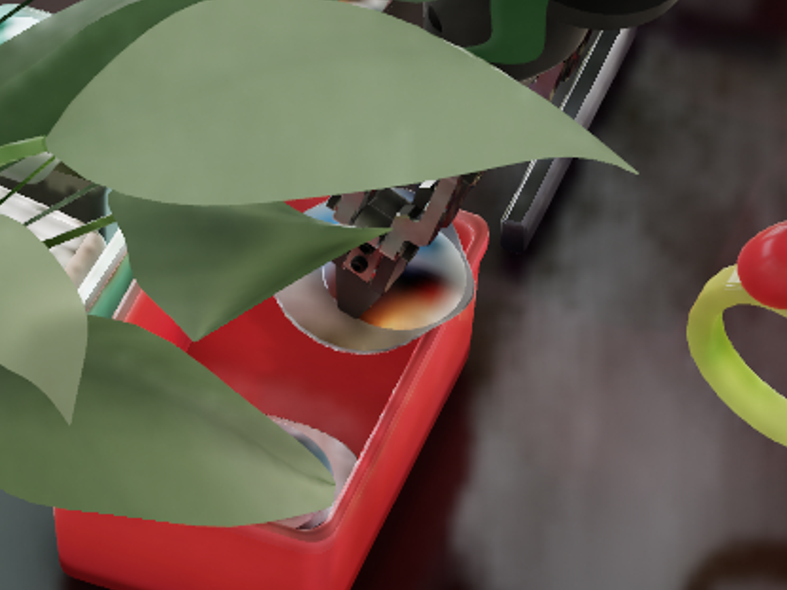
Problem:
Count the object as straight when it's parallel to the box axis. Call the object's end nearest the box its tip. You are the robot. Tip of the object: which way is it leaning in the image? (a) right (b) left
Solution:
b

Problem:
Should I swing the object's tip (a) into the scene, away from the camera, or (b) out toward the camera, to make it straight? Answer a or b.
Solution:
b

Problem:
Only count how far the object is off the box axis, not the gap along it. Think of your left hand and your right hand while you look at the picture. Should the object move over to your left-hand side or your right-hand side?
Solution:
It should move over to the left-hand side.

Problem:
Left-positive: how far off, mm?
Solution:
-31.6 mm

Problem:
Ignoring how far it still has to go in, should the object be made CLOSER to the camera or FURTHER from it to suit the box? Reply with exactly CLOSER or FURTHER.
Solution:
CLOSER

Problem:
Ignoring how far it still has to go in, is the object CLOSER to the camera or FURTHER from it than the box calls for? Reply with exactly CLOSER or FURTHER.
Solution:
FURTHER

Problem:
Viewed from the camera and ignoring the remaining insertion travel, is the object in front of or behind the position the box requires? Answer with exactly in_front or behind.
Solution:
behind
